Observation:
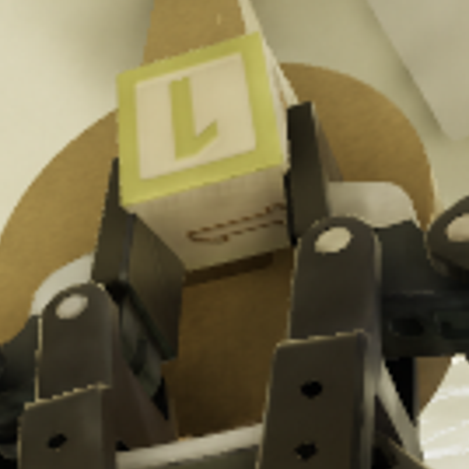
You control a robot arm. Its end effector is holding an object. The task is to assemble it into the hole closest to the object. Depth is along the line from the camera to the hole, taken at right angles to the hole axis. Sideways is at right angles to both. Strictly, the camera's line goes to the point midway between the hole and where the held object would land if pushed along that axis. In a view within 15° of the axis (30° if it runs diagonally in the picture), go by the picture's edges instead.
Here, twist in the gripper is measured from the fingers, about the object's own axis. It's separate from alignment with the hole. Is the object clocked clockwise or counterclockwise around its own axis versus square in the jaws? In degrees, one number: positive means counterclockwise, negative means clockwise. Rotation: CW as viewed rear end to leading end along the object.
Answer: -1
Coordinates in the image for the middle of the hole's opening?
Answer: (195, 223)
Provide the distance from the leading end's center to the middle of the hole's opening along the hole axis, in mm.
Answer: 3.9
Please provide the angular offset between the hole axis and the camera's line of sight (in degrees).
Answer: 45
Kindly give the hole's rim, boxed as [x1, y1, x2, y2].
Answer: [121, 148, 273, 301]
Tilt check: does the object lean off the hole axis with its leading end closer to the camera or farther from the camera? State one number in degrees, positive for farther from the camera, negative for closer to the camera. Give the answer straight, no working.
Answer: 11
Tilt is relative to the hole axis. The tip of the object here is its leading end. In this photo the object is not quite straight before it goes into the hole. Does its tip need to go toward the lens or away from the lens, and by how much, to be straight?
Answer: Toward the lens, 11°
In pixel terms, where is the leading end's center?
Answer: (248, 191)
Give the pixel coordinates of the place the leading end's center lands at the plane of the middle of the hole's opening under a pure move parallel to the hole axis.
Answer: (254, 203)
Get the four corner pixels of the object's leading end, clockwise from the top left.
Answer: (175, 150), (305, 112), (331, 236), (186, 274)
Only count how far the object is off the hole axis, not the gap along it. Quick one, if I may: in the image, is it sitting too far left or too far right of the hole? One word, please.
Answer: right
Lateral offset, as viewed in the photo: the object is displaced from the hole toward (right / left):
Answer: Right
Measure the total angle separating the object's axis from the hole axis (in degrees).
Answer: 11
